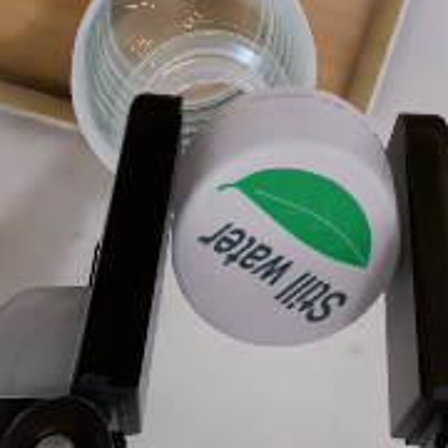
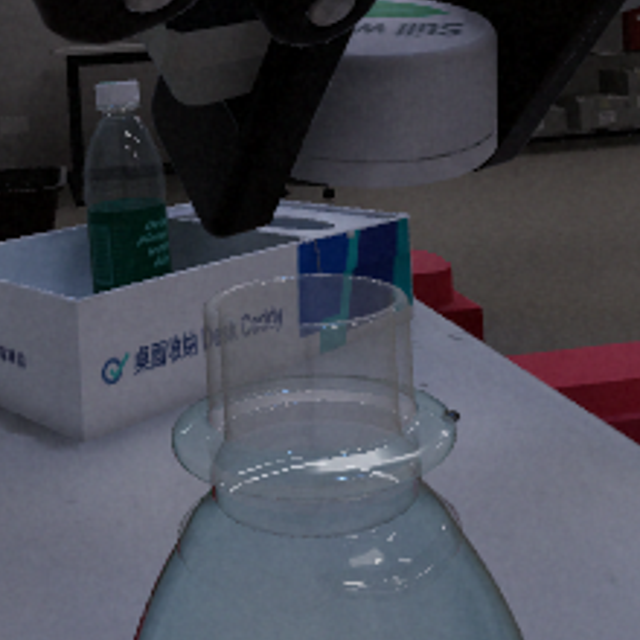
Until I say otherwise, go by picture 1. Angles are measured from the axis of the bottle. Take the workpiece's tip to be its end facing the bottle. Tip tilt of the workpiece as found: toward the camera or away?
As found, the tip is tilted 11° toward the camera.

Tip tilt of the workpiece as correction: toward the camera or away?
As correction, the tip should be tilted 11° away from the camera.

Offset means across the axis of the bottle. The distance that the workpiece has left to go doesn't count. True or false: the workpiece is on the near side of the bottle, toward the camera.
False

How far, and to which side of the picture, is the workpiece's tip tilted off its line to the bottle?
10° to the right

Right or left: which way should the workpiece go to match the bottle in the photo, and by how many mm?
Left, 9.7 mm

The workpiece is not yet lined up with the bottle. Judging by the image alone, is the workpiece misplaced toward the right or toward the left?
Toward the right
